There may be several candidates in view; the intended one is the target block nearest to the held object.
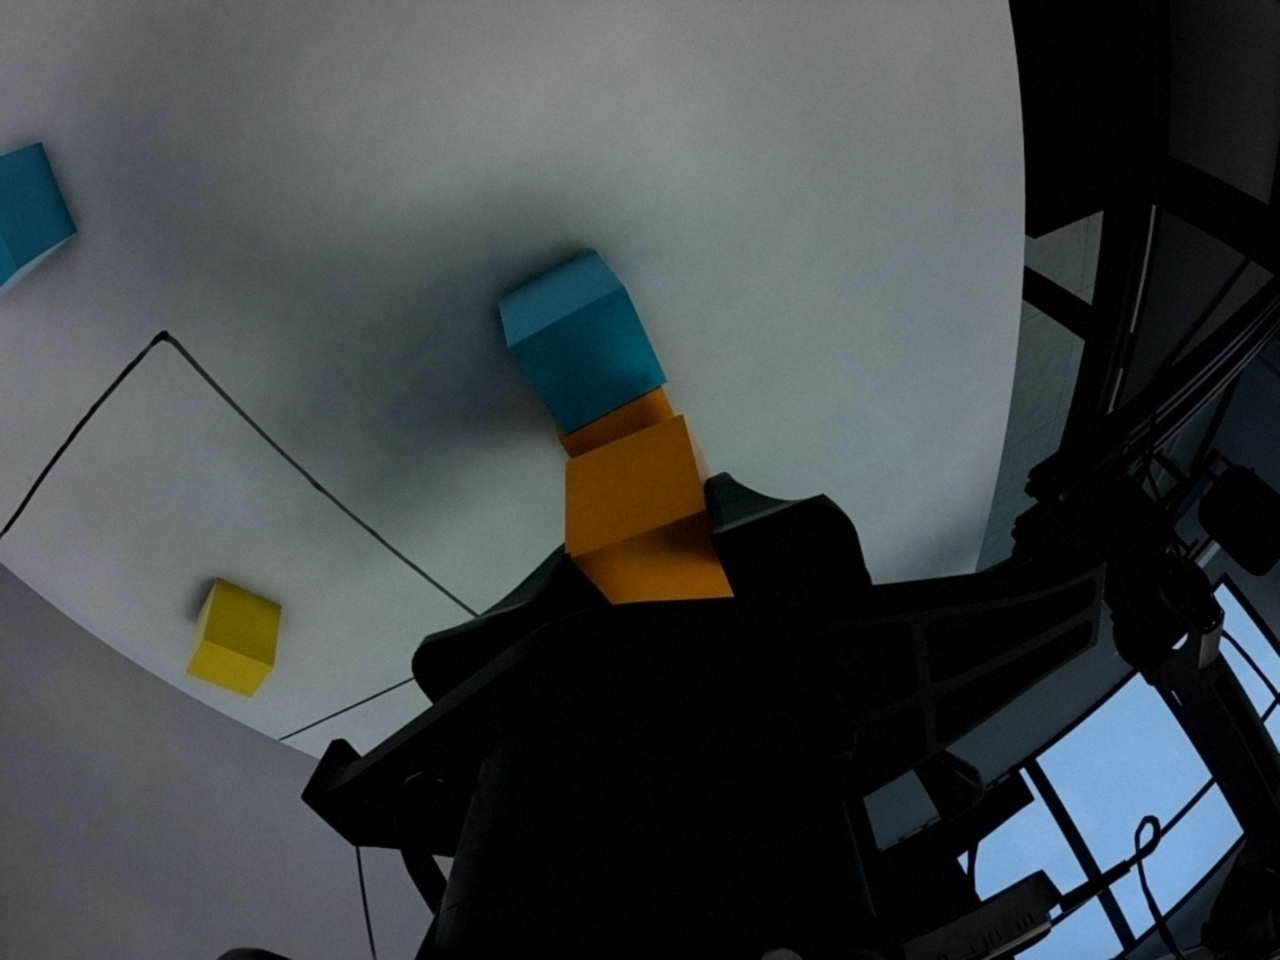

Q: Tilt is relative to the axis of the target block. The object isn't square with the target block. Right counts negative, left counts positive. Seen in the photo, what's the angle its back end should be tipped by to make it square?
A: -12°

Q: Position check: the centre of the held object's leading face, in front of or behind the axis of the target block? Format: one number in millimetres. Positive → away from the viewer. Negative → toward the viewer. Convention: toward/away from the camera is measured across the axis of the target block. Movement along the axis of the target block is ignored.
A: -6.5

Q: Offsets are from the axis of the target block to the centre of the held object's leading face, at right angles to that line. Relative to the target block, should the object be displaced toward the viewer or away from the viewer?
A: Away from the viewer

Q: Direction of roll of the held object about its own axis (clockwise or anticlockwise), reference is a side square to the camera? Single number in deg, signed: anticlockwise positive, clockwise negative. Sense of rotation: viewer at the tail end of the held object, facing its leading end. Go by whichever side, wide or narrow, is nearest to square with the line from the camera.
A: 17

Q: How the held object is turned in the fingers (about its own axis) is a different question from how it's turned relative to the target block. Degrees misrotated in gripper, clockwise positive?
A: -2°

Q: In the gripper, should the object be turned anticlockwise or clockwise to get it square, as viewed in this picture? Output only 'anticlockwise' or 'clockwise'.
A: clockwise

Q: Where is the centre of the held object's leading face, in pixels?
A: (648, 479)

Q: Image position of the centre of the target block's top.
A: (631, 451)

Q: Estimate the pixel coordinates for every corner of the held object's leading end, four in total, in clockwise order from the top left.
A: (564, 461), (682, 412), (723, 496), (619, 534)

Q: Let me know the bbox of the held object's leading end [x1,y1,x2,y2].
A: [564, 412, 723, 534]

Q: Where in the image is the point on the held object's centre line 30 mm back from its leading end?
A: (658, 549)

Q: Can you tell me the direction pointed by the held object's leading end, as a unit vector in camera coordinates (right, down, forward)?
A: [-0.09, -0.68, 0.73]

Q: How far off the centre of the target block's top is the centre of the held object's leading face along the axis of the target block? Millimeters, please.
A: 23.6 mm

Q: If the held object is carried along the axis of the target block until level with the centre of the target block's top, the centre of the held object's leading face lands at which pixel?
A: (628, 437)

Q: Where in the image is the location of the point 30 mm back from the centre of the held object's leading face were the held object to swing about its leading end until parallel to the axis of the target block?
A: (679, 544)
